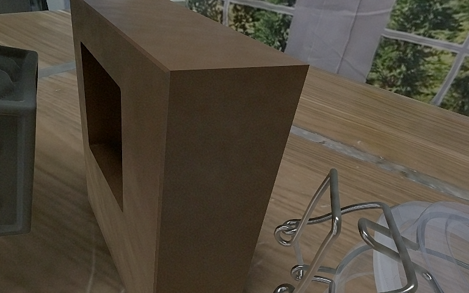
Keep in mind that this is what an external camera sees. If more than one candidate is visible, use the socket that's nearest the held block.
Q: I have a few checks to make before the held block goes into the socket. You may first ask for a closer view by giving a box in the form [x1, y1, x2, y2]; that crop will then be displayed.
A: [0, 0, 280, 280]
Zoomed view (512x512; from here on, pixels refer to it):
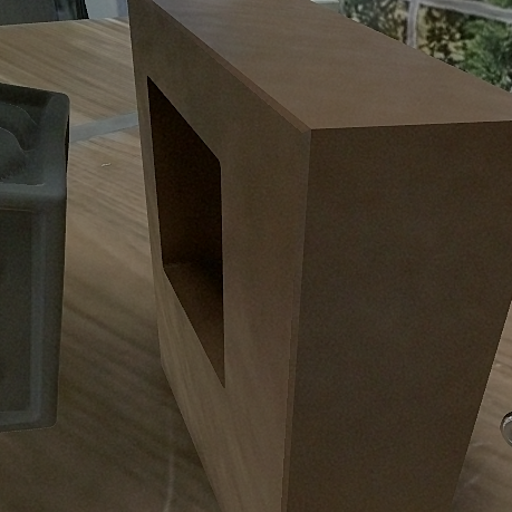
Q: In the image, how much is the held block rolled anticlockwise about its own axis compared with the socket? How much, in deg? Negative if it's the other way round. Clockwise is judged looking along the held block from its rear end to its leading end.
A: -1
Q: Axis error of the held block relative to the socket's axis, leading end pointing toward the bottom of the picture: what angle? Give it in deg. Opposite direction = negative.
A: 12
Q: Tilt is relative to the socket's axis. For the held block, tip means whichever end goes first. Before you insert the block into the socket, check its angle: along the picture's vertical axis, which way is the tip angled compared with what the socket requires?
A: Down
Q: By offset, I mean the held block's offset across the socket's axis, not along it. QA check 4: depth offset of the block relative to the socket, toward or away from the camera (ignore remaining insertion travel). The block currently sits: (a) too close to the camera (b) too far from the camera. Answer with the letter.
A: b
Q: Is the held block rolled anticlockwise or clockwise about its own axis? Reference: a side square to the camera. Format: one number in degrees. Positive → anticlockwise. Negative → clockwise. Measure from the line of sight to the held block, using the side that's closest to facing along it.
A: -31
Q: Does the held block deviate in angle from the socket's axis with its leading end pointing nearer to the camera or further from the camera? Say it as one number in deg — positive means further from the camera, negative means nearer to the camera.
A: -2
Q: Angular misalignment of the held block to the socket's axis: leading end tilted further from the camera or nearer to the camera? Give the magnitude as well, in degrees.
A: nearer, 2°
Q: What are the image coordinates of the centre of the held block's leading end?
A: (65, 251)
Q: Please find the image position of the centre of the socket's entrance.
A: (184, 227)
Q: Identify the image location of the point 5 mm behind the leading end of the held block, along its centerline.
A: (37, 250)
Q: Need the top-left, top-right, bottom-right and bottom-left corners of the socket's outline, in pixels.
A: (146, 73), (220, 161), (225, 391), (162, 267)
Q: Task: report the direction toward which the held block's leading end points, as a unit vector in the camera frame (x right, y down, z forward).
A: [0.84, 0.03, 0.54]
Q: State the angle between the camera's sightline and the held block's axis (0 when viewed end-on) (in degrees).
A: 90°
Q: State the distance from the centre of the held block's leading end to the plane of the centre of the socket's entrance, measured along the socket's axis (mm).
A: 24 mm
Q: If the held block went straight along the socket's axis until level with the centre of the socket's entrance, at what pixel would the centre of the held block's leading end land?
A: (179, 235)
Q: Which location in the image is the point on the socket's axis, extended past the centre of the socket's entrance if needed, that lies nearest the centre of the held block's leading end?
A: (65, 243)
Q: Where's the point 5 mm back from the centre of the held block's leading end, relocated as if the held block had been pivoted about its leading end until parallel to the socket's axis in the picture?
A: (38, 254)
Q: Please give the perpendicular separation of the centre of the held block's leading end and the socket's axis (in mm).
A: 8 mm
